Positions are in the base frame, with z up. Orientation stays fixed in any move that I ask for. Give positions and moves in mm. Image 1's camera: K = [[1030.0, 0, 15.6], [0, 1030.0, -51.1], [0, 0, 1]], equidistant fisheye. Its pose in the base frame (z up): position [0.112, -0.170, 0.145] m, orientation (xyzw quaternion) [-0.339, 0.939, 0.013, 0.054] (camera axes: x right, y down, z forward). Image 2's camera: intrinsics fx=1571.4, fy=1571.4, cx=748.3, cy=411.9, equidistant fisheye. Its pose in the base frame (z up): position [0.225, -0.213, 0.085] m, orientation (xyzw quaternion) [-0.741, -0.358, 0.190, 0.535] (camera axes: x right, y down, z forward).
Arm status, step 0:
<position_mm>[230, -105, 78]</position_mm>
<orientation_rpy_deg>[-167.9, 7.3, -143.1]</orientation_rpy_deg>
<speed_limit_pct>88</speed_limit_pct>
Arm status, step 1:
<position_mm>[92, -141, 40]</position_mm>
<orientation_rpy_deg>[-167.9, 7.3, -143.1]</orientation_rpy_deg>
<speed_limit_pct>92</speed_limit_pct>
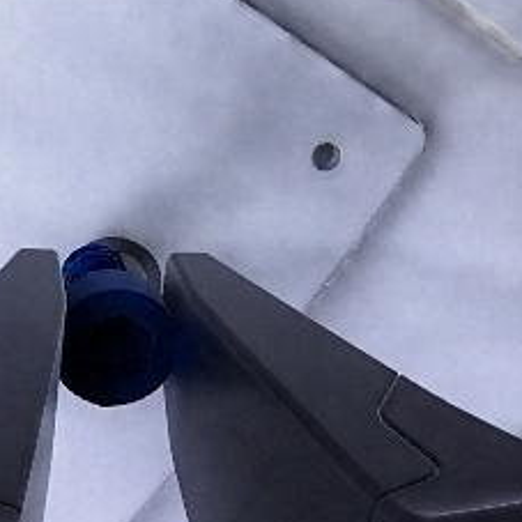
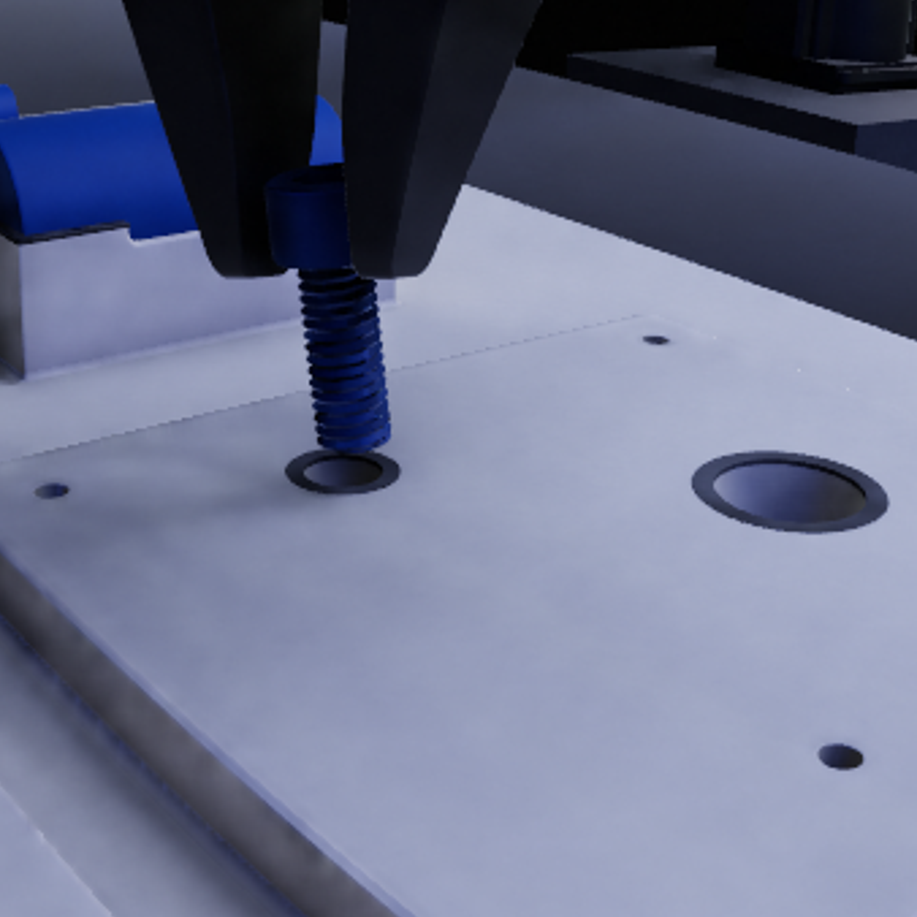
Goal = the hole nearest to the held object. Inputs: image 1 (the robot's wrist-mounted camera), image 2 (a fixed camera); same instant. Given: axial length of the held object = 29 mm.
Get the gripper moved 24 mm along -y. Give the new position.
[92, -165, 40]
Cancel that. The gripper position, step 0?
[230, -105, 78]
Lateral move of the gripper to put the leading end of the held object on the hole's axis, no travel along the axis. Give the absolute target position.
[88, -140, 40]
